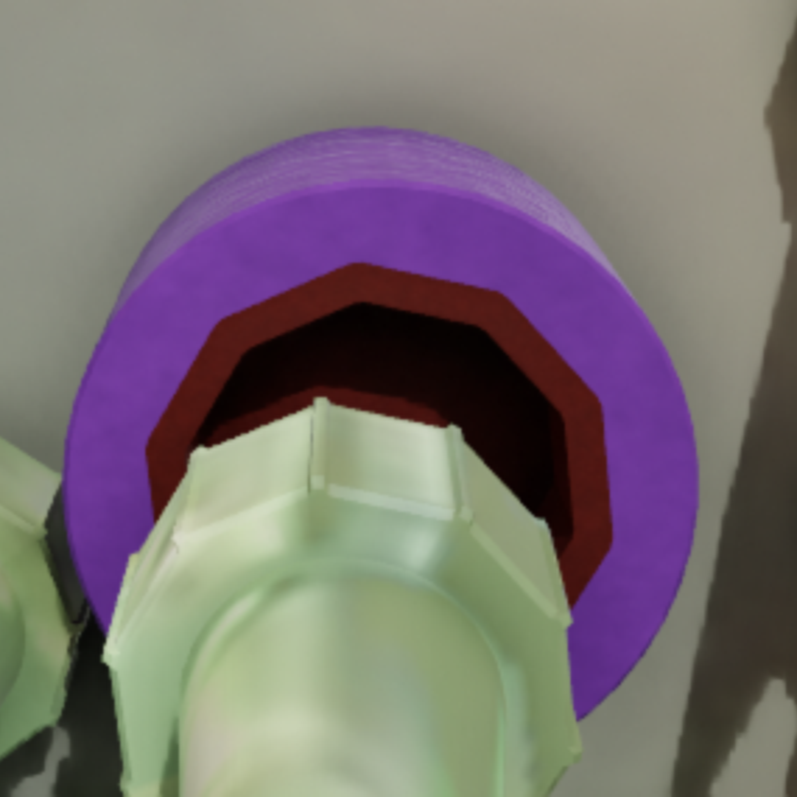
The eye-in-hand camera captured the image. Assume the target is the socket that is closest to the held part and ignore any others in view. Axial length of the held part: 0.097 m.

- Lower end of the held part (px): (343, 602)
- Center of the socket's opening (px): (379, 494)
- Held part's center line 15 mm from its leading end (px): (342, 705)
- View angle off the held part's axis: 26°
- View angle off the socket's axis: 20°
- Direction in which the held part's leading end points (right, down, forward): [0.04, -0.20, 0.98]
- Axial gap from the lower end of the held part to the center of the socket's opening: 18.6 mm
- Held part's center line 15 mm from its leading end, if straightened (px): (346, 695)
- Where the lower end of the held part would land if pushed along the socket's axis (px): (340, 511)

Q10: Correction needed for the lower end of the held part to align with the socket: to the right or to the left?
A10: Right

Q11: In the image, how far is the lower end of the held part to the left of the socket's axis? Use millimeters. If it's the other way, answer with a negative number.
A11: 3.3

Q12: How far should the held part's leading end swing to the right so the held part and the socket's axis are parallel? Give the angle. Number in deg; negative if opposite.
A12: -1

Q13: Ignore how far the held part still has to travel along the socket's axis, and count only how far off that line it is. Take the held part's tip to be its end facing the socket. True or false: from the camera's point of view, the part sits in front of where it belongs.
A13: False

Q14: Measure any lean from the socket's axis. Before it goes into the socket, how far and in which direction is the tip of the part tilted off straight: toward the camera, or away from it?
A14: 3° toward the camera

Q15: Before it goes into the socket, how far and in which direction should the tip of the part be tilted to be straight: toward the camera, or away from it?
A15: 3° away from the camera
